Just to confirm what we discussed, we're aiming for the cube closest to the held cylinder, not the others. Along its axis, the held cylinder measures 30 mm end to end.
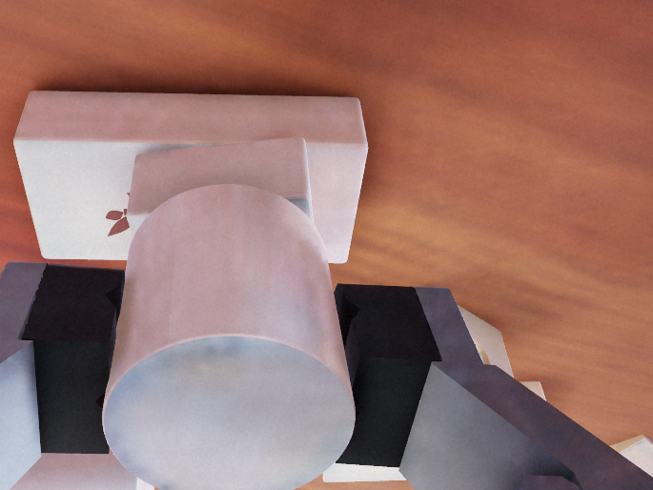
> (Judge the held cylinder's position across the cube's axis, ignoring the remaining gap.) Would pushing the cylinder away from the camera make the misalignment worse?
No
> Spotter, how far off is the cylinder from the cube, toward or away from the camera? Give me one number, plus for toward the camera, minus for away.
+13.9 mm
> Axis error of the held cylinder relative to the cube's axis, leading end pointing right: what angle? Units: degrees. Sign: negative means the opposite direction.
-1
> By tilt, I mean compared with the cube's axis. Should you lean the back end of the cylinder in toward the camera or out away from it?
away
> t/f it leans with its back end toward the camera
true
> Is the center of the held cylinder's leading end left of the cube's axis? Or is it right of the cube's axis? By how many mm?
0.4 mm left
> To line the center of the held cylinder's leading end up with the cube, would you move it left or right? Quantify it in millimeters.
0.4 mm right
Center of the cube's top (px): (230, 267)
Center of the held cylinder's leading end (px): (227, 267)
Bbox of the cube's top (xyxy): [123, 195, 323, 327]
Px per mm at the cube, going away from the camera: 3.9
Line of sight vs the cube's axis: 49°
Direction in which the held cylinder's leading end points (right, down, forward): [-0.03, -0.59, 0.81]
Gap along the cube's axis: 12.2 mm
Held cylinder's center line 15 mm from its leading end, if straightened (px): (226, 352)
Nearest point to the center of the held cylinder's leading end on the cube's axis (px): (229, 325)
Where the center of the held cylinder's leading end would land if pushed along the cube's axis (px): (228, 209)
